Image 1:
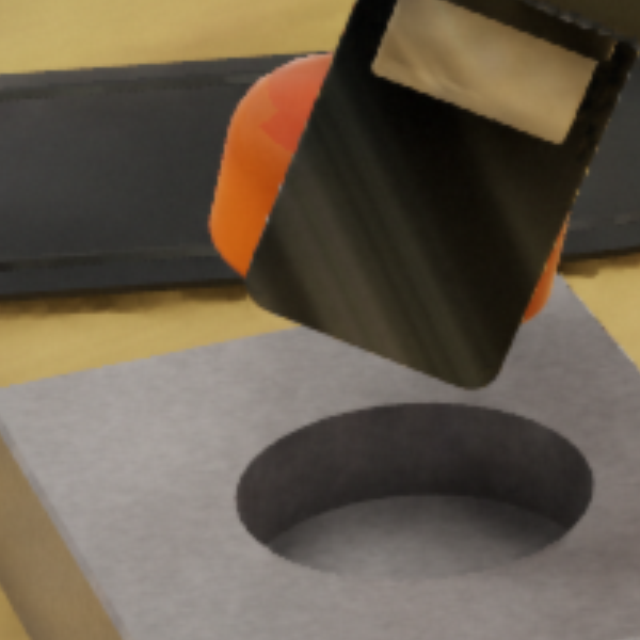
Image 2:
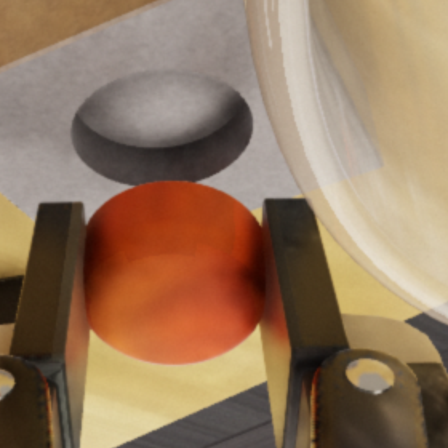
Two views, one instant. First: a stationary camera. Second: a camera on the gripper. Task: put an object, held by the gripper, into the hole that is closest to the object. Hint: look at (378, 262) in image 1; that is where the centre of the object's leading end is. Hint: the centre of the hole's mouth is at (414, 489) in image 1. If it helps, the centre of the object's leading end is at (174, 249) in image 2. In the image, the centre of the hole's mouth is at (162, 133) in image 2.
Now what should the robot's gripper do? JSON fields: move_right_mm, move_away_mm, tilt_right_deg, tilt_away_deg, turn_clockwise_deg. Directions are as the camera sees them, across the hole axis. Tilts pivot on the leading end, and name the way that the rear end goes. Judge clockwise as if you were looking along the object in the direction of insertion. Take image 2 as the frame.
{"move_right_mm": -0.2, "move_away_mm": -2.0, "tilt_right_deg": 4, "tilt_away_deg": 14, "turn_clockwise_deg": 0}
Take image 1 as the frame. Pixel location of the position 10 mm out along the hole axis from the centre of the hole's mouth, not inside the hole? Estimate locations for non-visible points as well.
(408, 388)
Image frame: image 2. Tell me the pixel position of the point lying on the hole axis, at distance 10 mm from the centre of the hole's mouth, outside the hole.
(166, 180)
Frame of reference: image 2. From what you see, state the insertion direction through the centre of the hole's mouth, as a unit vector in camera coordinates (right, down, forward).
[-0.09, -0.86, 0.51]
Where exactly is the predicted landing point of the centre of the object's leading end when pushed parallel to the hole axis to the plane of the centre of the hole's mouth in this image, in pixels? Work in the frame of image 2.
(164, 140)
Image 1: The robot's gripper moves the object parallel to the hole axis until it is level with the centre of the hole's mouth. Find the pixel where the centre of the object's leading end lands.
(391, 490)
